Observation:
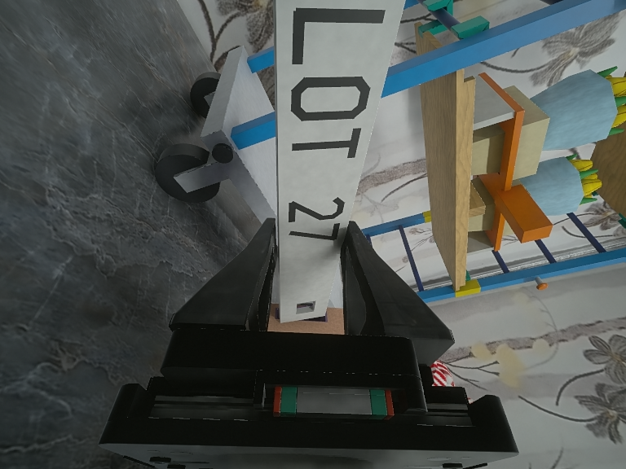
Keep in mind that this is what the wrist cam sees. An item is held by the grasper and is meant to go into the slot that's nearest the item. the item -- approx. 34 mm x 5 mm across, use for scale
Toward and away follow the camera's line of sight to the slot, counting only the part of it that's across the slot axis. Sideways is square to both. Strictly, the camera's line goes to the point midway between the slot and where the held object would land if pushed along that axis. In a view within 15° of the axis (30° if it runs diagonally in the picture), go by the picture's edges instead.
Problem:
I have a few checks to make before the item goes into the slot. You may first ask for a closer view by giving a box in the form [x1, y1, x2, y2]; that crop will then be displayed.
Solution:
[270, 190, 440, 360]
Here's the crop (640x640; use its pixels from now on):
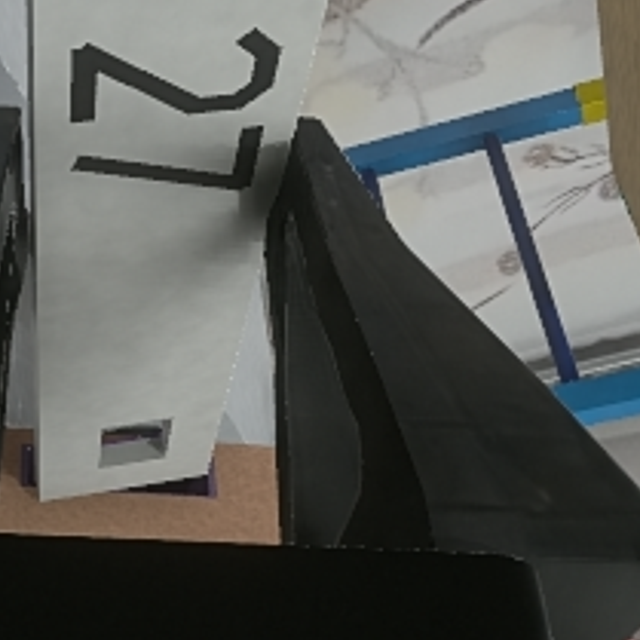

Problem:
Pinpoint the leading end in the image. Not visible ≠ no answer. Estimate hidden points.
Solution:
[121, 476]

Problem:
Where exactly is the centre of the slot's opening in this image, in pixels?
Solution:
[119, 471]

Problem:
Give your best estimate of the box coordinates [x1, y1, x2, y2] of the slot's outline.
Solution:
[27, 445, 210, 496]

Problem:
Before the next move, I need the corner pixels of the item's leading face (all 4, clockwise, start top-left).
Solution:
[35, 478], [201, 452], [207, 475], [38, 502]

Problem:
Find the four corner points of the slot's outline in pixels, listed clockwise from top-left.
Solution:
[28, 445], [206, 457], [210, 496], [27, 485]

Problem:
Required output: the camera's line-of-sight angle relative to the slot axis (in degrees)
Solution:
30°

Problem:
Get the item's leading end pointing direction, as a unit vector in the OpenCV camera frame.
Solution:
[-0.08, 0.62, 0.78]

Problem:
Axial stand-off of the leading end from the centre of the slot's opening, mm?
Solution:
4 mm

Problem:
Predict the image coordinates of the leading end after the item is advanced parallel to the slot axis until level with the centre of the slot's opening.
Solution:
[118, 484]

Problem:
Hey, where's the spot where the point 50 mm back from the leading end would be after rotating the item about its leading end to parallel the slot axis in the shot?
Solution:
[187, 340]

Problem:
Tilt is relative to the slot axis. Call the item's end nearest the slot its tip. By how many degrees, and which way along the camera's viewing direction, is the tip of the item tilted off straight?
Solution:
7° away from the camera

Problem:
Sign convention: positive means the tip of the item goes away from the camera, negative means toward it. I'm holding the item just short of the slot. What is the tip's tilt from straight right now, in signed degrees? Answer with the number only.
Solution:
7

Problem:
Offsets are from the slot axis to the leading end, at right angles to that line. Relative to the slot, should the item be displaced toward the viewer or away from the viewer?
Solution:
Away from the viewer

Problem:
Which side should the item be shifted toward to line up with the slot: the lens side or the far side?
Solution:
the far side

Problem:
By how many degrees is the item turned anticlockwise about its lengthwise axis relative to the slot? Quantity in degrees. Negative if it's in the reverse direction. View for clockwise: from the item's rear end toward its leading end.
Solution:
9

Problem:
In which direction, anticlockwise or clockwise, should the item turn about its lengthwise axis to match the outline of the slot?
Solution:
Clockwise

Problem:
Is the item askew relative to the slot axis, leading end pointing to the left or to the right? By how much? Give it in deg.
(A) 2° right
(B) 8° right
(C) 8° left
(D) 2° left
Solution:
B

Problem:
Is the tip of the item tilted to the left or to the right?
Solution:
The tip is tilted to the right.

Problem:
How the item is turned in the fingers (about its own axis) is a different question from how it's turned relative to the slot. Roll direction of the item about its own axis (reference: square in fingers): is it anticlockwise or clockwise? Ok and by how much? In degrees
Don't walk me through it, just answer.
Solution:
Anticlockwise, 12°
